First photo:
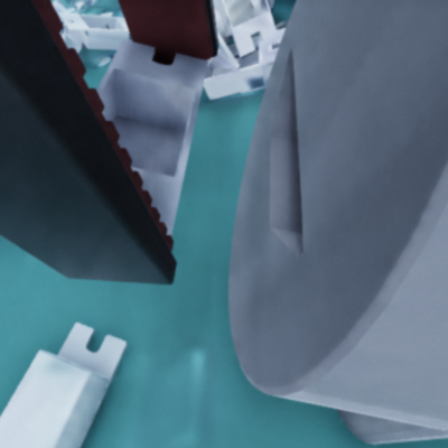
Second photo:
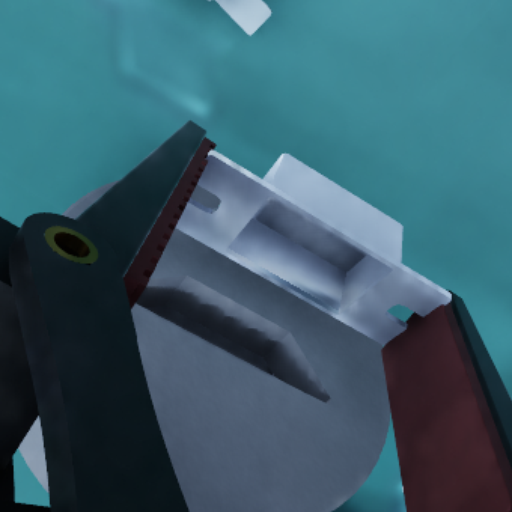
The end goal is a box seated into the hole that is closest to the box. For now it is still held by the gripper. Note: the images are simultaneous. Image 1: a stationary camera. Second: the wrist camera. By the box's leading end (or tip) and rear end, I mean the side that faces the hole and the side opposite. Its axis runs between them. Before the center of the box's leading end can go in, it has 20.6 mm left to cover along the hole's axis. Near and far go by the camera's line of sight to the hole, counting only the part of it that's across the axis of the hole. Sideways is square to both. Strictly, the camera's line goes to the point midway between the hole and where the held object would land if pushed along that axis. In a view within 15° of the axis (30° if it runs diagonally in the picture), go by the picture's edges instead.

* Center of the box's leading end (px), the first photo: (189, 151)
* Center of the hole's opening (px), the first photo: (282, 151)
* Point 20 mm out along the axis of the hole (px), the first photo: (194, 135)
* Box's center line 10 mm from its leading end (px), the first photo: (150, 144)
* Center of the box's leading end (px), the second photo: (285, 267)
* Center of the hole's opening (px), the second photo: (232, 326)
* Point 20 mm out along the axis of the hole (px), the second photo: (271, 284)
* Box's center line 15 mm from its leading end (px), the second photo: (319, 231)
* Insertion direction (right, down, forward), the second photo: [-0.50, 0.55, 0.67]
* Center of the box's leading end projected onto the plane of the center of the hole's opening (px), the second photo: (245, 310)
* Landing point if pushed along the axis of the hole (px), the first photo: (271, 167)
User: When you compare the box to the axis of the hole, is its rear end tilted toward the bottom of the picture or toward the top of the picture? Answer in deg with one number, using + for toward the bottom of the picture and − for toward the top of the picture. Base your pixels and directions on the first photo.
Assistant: -1
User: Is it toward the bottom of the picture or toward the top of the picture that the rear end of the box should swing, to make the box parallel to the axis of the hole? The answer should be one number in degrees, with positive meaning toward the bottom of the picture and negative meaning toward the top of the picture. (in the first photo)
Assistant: 1
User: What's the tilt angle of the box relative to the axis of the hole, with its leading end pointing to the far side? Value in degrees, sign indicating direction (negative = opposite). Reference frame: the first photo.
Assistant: 1
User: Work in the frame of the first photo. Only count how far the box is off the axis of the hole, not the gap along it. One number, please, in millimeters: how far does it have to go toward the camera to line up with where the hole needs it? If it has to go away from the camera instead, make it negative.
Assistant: +5.9 mm
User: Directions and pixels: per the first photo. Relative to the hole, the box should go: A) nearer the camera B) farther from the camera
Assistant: A
